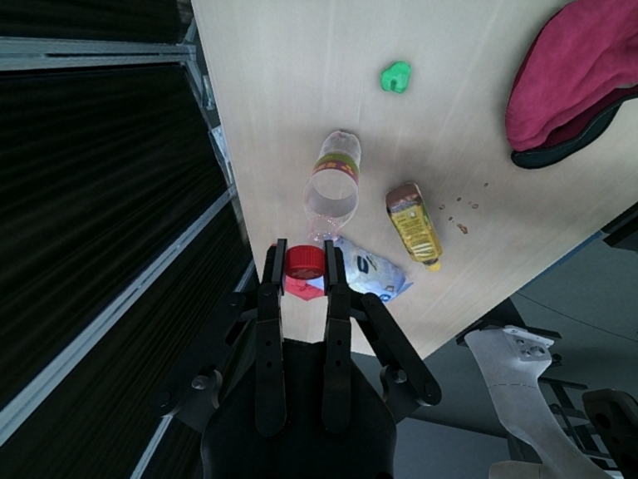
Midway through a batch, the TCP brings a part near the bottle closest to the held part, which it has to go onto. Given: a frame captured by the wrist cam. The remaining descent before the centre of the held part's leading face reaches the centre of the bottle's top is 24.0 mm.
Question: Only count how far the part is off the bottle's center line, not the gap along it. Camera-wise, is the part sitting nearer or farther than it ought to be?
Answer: nearer

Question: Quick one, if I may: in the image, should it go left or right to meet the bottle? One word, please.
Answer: right

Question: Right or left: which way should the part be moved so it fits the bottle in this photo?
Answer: right

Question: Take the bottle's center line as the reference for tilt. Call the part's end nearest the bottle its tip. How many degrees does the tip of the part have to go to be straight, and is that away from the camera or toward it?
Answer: 15°, away from the camera

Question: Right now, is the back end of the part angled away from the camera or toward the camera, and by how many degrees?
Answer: Away from the camera, 15 degrees

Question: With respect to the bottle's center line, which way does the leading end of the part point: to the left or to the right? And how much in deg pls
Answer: left, 13 degrees

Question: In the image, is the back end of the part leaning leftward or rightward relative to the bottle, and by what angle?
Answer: Rightward, 13°

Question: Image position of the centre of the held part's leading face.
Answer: (305, 254)

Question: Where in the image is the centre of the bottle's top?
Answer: (321, 241)

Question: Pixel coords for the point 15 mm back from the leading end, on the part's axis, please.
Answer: (304, 272)

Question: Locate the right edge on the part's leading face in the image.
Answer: (324, 254)

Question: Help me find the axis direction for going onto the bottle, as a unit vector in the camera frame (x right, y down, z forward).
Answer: [0.17, -0.68, 0.72]

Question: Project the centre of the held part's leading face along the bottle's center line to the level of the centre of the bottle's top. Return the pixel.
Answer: (311, 233)

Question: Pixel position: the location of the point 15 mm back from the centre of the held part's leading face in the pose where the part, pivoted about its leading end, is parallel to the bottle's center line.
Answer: (300, 269)
